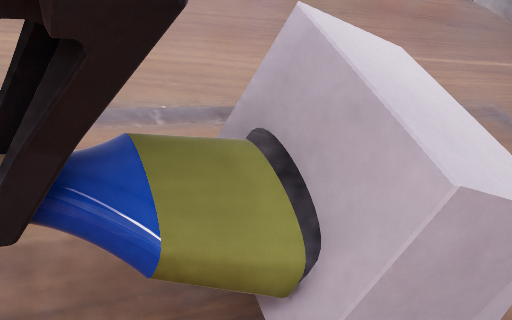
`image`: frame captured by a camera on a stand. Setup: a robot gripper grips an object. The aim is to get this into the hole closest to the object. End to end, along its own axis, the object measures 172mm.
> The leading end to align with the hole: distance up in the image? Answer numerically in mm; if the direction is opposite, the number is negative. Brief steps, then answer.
Leading end at (259, 212), hole at (271, 201)
Gap along the axis ≈ 2.9 mm
Pushed straight in, it lands at (267, 214)
Its miss has a component of 13.6 px down in the image
Scale that way ≈ 3.42 px/mm
Offset = 13.6 / 3.42 = 4.0 mm
So: 4.0
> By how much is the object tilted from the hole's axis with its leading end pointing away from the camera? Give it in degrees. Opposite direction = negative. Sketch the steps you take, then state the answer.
If it were straight, the object would be seen about 54° from end-on
It's seen about 58° from end-on
Its back end leans 58 - 54 = 4° farther from the camera, so its leading end points closer to the camera
So: -4
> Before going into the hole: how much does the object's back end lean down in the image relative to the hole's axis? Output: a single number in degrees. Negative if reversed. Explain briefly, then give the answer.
Leading end at (259, 212)
50 mm back along its center line: (88, 204)
If it were straight, that would be at (95, 182)
The difference has a component of 22.6 px down in the image
At about 4.1 px/mm, that's 22.6 / 4.1 = 5.5 mm
Its back end leans asin(5.5 / 50) = 6° that way, so its leading end points up in the image
So: 6
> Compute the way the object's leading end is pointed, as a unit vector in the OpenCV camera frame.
[0.85, 0.09, 0.52]
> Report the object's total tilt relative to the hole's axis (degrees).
7°
